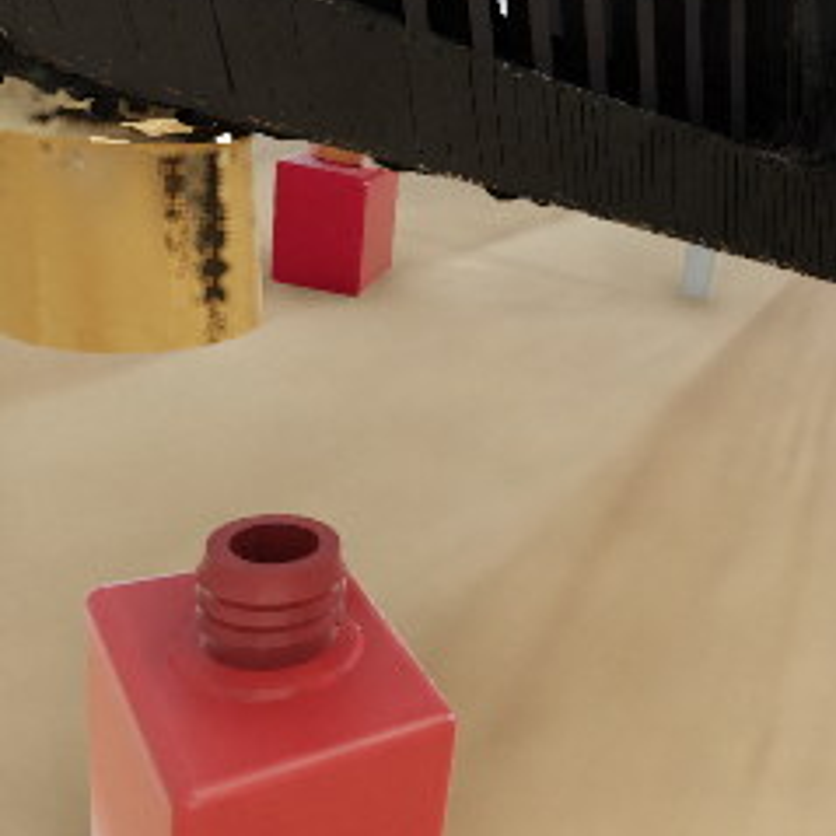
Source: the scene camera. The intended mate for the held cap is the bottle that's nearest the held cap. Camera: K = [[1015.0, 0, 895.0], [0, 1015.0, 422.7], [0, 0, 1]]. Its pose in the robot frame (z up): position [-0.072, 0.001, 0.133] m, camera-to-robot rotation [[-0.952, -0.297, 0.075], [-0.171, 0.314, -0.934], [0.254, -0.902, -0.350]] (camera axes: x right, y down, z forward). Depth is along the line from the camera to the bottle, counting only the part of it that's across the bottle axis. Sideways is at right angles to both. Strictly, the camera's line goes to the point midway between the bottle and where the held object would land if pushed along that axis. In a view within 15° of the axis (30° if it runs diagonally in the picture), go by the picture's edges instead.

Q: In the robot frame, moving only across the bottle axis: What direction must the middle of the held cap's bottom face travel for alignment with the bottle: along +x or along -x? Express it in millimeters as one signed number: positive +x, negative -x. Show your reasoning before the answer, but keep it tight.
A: Move right ≈ 9.9 mm, along [-0.75, -0.66, 0.00]
Move to the far side ≈ -6.0 mm, along [0.66, -0.75, 0.00]
x: 9.9 × -0.75 + -6.0 × 0.66 = -11.4 mm
So: -11.4

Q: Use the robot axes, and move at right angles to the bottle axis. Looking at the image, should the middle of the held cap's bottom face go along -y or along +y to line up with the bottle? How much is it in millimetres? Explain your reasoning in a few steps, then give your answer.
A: Move right ≈ 9.9 mm, along [-0.75, -0.66, 0.00]
Move to the far side ≈ -6.0 mm, along [0.66, -0.75, 0.00]
y: 9.9 × -0.66 + -6.0 × -0.75 = -2.0 mm
So: 2.0 mm -y

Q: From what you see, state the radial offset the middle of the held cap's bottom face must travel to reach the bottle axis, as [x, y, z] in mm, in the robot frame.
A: [-11.4, -2.0, 0.0]

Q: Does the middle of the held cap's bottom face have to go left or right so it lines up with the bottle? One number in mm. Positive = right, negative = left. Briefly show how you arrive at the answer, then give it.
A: Leading end at [135, 315], bottle at [275, 542]
Gap along the axis ≈ 17.8 mm
Pushed straight on, it lands at [137, 511]
Its miss has a component of 139.1 px left
Scale that way ≈ 14.11 px/mm
Offset = 139.1 / 14.11 = 9.9 mm
So: 9.9

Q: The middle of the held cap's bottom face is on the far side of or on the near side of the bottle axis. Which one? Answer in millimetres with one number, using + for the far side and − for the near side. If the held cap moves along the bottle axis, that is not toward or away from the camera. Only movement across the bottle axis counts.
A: 6.0

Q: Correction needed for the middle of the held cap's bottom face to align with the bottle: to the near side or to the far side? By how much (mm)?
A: 6.0 mm to the near side

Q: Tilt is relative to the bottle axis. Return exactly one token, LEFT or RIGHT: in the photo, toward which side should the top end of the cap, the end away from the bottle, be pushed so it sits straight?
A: RIGHT

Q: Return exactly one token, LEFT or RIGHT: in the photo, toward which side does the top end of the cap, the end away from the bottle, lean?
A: LEFT

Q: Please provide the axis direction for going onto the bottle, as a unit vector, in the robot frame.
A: [0.00, 0.00, -1.00]
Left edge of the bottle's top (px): [203, 545]
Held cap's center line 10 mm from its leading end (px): [121, 189]
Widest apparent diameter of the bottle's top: 138 px
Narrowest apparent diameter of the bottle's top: 62 px
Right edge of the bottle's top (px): [343, 539]
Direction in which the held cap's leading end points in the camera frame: [-0.17, 0.91, 0.37]
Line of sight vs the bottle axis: 59°
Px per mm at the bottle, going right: 13.6
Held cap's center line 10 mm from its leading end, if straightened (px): [134, 191]
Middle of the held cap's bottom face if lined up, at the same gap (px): [284, 351]
